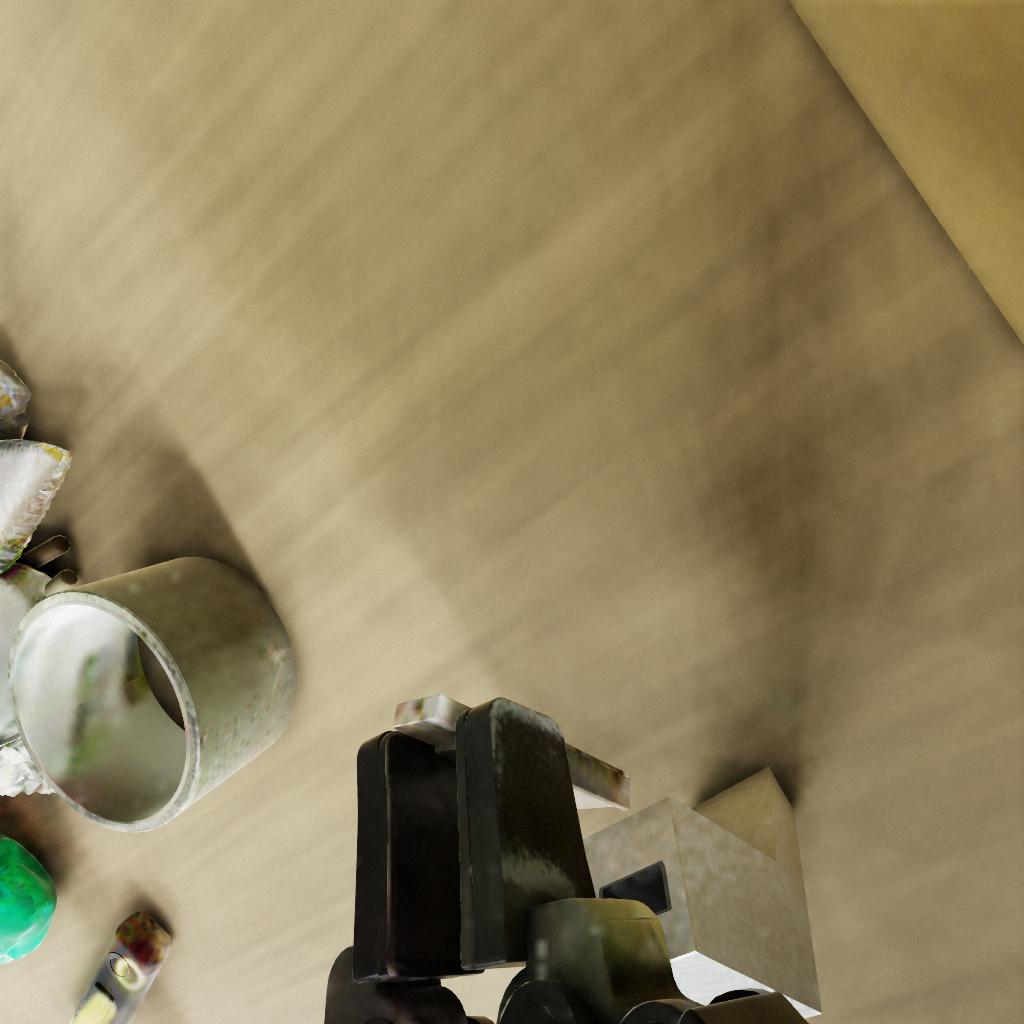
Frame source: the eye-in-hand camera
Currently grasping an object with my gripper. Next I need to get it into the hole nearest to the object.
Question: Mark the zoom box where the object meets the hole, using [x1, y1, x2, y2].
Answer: [390, 640, 740, 990]
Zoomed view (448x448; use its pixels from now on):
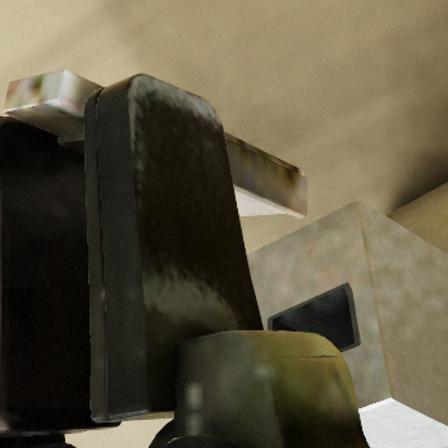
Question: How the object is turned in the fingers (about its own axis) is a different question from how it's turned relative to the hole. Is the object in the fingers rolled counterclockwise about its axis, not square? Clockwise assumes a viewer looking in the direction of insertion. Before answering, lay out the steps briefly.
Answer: Across its leading end, its midline runs from [270, 220] to [271, 175]
Square in the fingers, that would run from [274, 219] to [267, 176]
So it's rolled about 15° clockwise
Answer: no
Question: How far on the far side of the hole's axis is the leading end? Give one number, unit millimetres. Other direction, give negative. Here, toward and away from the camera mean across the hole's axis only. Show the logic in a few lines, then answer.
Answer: Leading end at [271, 197], hole at [311, 330]
Gap along the axis ≈ 11.0 mm
Pushed straight in, it lands at [314, 223]
Its miss has a component of 35.3 px farther from the camera
Scale that way ≈ 4.6 px/mm
Offset = 35.3 / 4.6 = 7.7 mm
Answer: +7.7
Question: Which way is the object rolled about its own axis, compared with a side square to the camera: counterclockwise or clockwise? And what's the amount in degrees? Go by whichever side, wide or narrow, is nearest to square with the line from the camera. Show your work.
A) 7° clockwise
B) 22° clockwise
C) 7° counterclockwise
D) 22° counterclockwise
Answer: Across its leading end, its midline runs from [270, 220] to [271, 175]
Square to the camera, that would run from [263, 219] to [278, 176]
So it's rolled about 22° counterclockwise
Answer: D
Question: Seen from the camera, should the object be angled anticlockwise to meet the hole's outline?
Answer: Yes
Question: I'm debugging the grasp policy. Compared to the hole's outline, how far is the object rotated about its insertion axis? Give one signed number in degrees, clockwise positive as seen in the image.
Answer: 16°
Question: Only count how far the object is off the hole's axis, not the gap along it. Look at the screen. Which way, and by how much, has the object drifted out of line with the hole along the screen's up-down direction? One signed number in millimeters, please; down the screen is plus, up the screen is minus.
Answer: -14.9 mm
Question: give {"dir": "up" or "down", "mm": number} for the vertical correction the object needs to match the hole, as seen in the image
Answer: {"dir": "down", "mm": 14.9}
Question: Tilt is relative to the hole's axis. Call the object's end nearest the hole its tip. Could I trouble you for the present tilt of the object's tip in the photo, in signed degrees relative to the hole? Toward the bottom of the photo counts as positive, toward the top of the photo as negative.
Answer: -5°
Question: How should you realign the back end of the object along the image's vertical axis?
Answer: Tilt it up
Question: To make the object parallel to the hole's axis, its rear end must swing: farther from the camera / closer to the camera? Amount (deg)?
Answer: 10° farther
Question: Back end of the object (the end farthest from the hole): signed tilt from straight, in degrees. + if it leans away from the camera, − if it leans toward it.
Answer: -10°
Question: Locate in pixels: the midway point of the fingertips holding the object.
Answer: [89, 104]
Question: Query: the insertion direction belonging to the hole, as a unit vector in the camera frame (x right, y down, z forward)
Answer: [0.74, 0.57, 0.37]
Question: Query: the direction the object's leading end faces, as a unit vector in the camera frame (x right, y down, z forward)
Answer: [0.67, 0.50, 0.55]
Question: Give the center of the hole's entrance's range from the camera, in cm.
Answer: 15.3 cm
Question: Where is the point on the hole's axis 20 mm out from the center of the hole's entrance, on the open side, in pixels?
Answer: [221, 285]
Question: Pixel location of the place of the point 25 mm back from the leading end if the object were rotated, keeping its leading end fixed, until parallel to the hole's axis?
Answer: [161, 133]
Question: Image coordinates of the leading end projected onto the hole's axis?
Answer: [263, 306]
